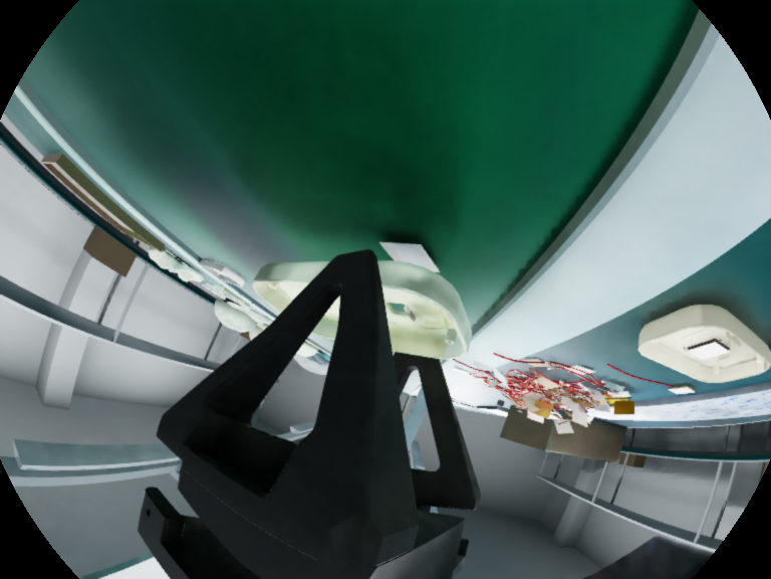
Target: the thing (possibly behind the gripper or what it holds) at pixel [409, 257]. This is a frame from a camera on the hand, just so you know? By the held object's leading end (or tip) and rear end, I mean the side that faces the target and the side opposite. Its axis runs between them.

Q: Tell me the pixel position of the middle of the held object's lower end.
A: (355, 298)
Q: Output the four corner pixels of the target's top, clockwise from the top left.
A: (378, 242), (421, 244), (439, 272), (400, 268)
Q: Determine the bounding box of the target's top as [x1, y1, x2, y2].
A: [378, 242, 439, 272]
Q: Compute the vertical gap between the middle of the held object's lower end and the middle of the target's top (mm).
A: 28.3
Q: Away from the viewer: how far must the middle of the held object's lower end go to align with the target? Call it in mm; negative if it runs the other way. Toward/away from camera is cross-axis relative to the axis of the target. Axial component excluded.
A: 1.5
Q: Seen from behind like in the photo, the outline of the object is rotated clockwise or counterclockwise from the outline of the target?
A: clockwise
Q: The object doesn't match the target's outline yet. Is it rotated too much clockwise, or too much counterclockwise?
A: It's rotated too much clockwise.
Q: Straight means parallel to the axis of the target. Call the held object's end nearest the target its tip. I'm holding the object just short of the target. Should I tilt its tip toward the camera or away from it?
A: Toward the camera.
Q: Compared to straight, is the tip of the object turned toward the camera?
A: No
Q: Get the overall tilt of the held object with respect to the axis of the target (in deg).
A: 8.8
